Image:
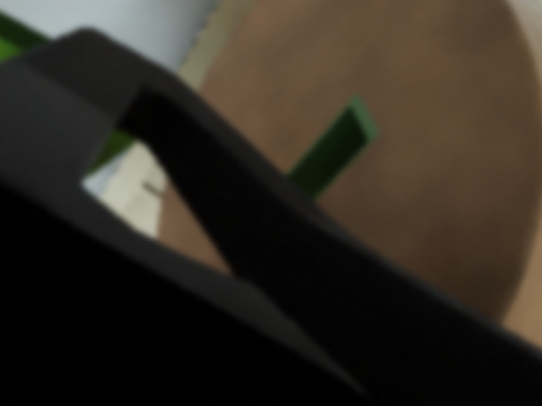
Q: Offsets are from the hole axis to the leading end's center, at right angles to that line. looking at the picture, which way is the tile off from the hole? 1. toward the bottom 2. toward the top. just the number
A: 1
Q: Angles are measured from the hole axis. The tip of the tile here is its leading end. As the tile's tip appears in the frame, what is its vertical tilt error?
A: Tip tilted down
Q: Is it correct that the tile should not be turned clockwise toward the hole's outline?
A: Yes
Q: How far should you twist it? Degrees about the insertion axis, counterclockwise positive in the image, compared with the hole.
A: +15
